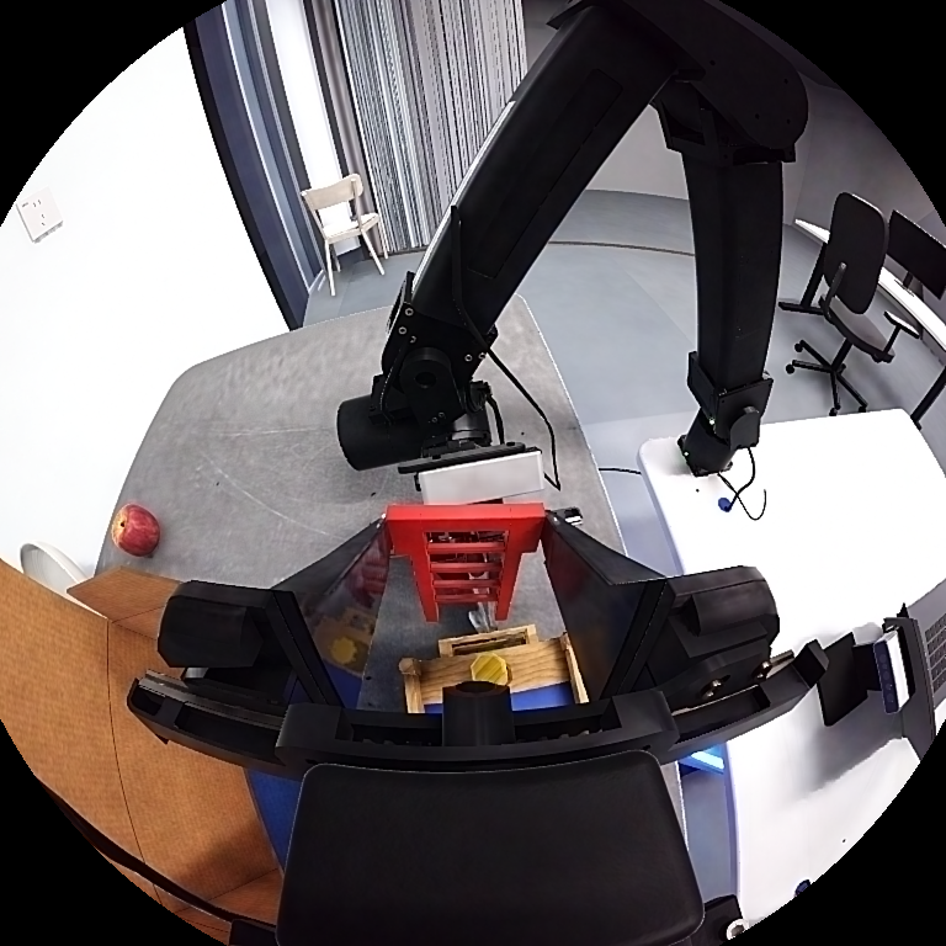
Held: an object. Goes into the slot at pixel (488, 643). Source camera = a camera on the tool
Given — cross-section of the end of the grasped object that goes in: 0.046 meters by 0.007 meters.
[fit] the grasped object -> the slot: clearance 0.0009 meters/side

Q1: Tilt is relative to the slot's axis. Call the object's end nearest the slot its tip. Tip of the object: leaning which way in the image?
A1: Left

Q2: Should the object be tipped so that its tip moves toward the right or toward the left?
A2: Its tip should move toward the right.

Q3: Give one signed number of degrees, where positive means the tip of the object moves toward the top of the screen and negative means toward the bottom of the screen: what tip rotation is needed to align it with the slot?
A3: 10

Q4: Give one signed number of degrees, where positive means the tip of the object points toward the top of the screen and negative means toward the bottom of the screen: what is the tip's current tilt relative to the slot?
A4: -10

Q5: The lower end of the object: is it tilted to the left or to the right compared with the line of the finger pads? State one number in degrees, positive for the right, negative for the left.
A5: -1

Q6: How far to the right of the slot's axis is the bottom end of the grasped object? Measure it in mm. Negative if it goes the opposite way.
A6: -11.4

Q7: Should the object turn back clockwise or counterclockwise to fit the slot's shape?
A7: counterclockwise

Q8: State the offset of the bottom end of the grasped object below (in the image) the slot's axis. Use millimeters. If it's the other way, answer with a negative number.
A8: -12.0

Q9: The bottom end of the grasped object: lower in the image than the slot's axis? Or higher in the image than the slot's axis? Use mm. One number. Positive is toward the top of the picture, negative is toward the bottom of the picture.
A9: +12.0
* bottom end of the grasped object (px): (466, 619)
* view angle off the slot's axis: 9°
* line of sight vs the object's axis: 22°

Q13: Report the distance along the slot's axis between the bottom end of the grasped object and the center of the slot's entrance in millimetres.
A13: Can't tell exactly when looking along the axis: probably 16 to 40 mm. A side view would help.
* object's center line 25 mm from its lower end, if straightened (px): (461, 609)
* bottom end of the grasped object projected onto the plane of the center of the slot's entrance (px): (469, 625)
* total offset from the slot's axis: 16.6 mm
